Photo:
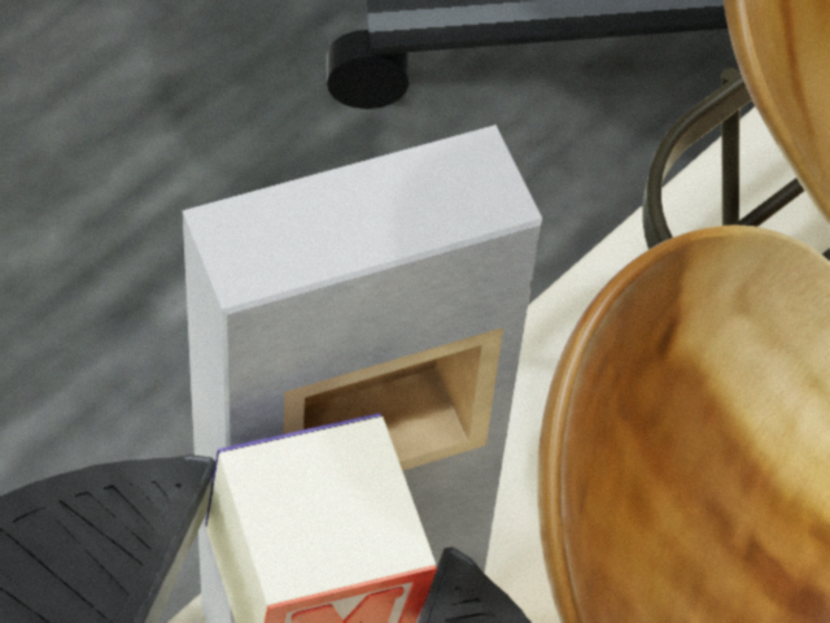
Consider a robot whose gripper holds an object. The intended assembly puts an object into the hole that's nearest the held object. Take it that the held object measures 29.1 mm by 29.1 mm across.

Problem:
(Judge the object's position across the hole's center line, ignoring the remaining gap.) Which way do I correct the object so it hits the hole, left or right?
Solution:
right
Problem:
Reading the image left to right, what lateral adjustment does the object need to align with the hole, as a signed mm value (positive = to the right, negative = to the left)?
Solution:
+19.3 mm
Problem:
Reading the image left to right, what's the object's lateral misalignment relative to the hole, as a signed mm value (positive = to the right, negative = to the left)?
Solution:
-19.3 mm
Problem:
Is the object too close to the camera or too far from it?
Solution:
Too close
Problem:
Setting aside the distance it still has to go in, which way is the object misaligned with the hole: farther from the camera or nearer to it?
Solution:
Nearer
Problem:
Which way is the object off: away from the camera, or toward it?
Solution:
toward
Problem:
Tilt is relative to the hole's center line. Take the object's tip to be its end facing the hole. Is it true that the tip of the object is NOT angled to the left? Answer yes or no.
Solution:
yes
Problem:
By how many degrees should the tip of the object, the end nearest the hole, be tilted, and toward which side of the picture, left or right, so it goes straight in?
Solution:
3° to the left
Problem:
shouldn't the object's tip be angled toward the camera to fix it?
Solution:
no
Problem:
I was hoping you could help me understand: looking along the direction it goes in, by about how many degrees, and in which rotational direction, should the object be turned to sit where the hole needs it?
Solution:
4° counterclockwise
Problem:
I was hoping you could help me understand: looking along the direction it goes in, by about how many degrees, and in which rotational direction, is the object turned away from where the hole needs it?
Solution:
4° clockwise
